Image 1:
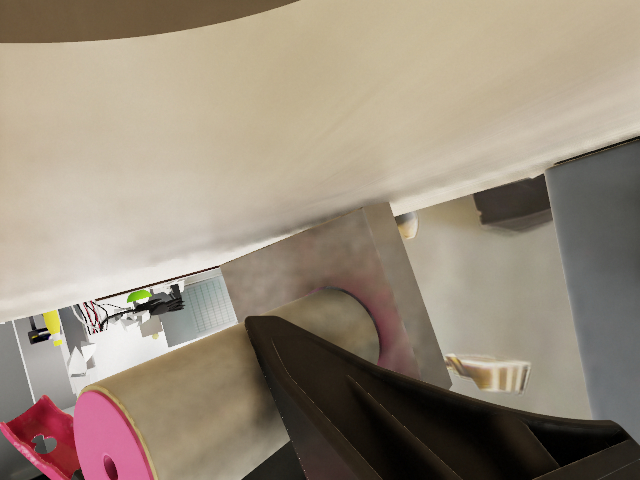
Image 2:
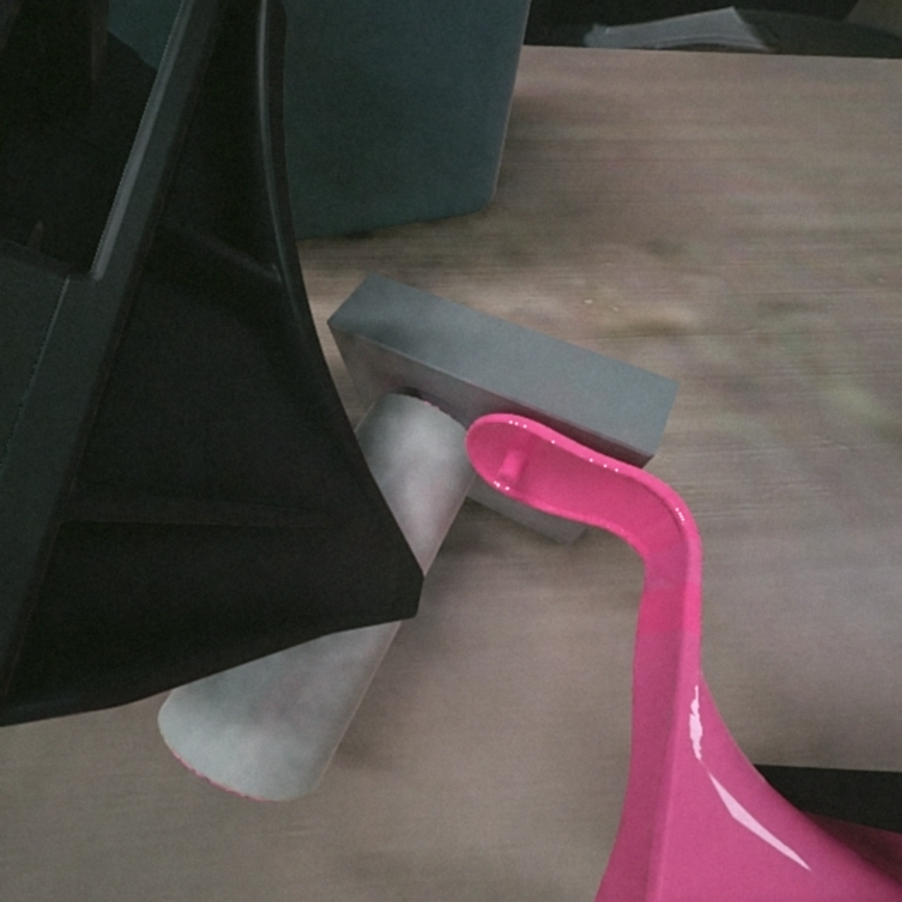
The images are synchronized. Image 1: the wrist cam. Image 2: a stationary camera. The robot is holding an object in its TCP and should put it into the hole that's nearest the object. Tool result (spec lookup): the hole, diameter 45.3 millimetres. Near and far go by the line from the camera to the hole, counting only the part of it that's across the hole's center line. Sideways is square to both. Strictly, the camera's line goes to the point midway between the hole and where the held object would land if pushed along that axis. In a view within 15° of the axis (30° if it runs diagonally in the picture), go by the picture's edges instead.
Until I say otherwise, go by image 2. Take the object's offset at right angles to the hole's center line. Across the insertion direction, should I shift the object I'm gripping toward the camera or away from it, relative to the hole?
I should shift it toward the camera.
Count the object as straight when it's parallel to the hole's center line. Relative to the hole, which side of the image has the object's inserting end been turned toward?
Left
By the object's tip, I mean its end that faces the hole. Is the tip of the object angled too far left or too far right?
Too far left
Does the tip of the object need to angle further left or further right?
Further right
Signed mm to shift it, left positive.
-1.9 mm
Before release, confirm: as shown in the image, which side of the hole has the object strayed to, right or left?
Left
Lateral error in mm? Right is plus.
-1.9 mm
